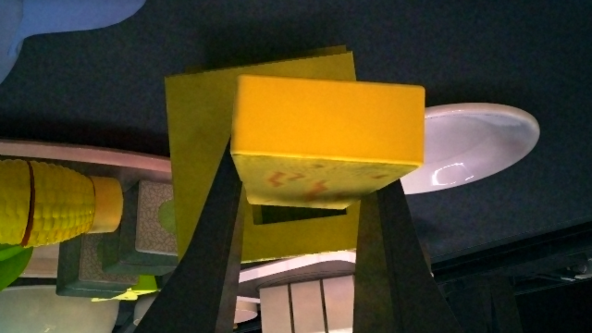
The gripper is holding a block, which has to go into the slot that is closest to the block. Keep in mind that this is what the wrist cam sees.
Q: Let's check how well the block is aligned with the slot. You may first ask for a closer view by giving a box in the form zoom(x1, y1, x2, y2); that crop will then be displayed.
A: zoom(130, 10, 410, 290)
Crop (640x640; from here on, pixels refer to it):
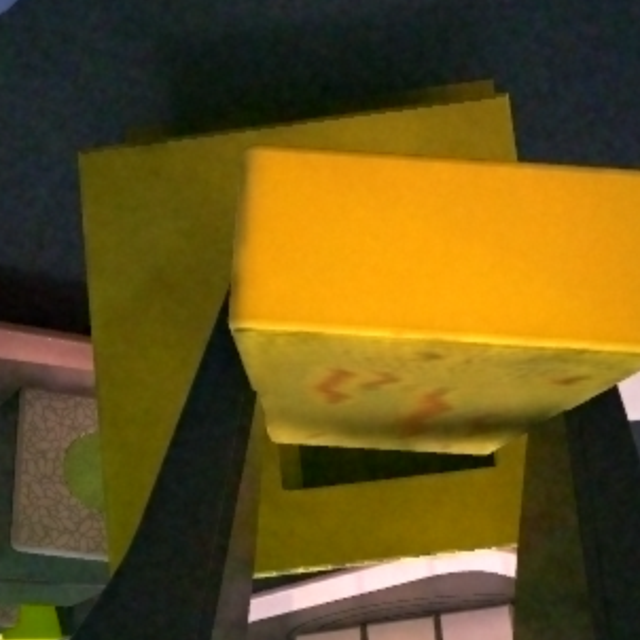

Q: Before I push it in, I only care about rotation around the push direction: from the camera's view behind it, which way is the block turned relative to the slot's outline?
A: Clockwise

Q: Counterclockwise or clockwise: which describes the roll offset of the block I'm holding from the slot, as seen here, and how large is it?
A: Clockwise, 10°.

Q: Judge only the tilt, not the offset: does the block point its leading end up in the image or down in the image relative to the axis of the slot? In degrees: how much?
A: up, 1°

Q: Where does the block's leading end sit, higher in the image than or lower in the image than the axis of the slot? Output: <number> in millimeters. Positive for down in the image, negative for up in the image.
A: -1.7

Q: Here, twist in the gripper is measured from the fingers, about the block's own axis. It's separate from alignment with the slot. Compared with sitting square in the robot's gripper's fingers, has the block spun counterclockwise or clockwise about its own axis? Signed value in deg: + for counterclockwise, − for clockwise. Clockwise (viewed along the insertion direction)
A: +1

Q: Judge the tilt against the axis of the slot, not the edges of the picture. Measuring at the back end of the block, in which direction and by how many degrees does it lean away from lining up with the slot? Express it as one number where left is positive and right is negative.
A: -7°

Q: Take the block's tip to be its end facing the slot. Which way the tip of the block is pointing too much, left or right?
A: It points too much to the left.

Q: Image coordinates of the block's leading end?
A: (382, 402)

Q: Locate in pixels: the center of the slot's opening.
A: (384, 428)

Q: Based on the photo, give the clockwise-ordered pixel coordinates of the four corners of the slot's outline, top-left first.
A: (272, 391), (486, 365), (499, 466), (282, 491)

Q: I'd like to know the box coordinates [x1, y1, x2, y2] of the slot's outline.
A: [272, 365, 499, 491]

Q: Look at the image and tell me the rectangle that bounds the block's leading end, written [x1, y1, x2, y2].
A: [270, 349, 492, 455]

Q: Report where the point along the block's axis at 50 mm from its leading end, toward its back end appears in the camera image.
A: (418, 327)

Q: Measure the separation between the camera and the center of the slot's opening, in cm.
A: 15.8 cm

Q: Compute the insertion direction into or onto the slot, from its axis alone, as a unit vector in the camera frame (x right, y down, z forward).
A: [0.07, 0.16, 0.98]

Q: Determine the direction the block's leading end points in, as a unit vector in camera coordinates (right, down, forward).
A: [-0.05, 0.15, 0.99]

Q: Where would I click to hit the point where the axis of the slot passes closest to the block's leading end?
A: (377, 417)

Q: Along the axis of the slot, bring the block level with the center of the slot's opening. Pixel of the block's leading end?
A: (389, 414)

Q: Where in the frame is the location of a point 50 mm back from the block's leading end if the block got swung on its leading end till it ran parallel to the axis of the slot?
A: (335, 318)

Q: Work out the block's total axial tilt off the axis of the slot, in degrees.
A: 7°
